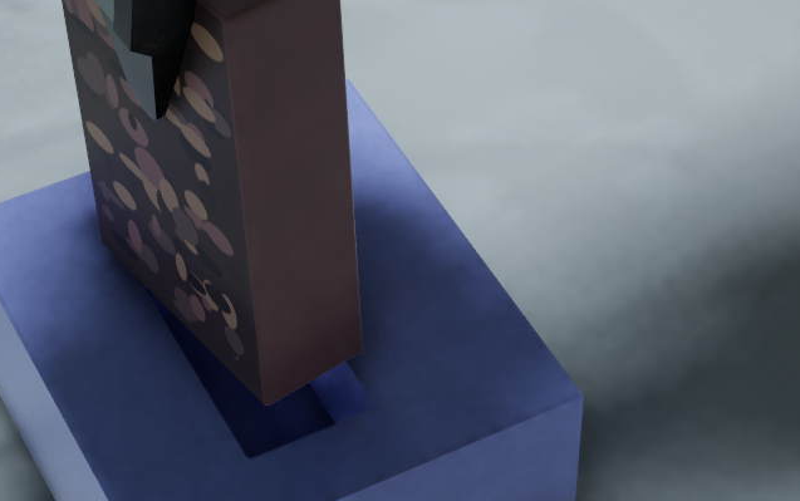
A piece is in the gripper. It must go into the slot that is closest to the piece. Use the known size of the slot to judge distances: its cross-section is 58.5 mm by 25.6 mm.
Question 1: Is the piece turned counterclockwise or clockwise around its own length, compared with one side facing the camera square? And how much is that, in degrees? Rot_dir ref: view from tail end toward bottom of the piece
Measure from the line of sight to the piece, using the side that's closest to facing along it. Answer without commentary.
Counterclockwise, 30 deg

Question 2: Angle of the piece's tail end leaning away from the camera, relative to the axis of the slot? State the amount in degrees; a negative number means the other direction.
+3

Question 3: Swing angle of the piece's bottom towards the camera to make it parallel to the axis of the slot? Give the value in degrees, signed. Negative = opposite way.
-3

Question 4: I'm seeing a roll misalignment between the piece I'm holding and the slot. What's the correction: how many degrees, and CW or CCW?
10° CW

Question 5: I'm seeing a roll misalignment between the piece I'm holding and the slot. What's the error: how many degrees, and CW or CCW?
10° CCW

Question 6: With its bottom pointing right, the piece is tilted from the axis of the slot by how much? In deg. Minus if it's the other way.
+1

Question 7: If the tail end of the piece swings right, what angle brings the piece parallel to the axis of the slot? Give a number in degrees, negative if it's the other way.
+1

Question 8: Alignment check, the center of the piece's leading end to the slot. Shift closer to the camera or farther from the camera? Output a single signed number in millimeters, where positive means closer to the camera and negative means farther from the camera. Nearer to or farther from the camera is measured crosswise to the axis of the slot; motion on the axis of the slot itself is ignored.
+4

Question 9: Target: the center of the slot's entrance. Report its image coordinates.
(244, 324)

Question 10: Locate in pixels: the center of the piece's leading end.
(229, 296)

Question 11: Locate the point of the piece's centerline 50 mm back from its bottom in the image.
(205, 93)

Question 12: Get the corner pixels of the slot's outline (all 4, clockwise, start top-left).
(119, 246), (240, 201), (376, 407), (248, 459)

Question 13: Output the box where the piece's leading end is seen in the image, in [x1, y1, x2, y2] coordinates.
[100, 193, 365, 409]

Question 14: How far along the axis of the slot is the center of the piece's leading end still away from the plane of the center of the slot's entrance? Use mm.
4 mm

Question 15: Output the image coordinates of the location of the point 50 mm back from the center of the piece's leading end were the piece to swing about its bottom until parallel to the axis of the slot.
(213, 103)

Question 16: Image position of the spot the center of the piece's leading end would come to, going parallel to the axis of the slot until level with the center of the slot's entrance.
(230, 309)
